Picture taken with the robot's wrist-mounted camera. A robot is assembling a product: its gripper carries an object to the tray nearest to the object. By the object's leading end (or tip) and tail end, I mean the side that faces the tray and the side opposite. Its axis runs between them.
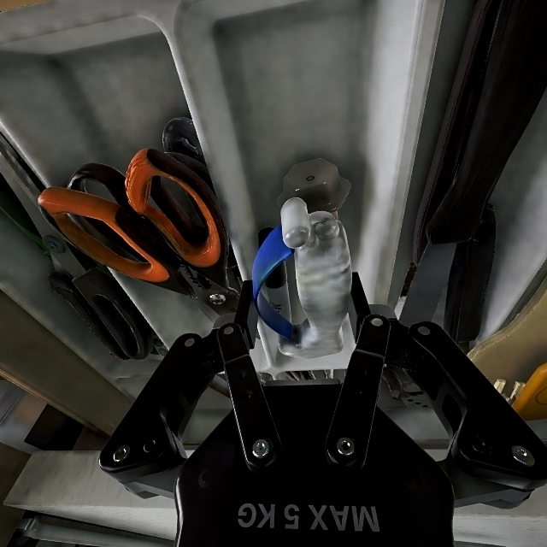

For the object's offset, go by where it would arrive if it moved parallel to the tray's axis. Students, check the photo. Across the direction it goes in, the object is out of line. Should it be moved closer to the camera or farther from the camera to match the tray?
Closer
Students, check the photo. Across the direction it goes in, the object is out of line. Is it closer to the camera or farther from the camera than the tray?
Farther
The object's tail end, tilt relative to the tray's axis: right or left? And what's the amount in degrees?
1° left
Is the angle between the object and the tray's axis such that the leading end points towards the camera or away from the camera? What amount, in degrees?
8° towards
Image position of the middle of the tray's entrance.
(311, 267)
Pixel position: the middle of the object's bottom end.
(299, 285)
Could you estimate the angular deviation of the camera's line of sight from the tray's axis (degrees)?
42
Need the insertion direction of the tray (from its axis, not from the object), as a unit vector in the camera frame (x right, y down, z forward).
[0.04, -0.68, 0.74]
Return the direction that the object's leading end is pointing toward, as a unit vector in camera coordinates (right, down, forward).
[0.03, -0.78, 0.63]
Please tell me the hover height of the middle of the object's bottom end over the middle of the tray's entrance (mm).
13
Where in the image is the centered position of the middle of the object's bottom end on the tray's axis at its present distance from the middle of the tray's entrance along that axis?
(313, 280)
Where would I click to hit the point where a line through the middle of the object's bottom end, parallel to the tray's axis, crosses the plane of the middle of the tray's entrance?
(299, 272)
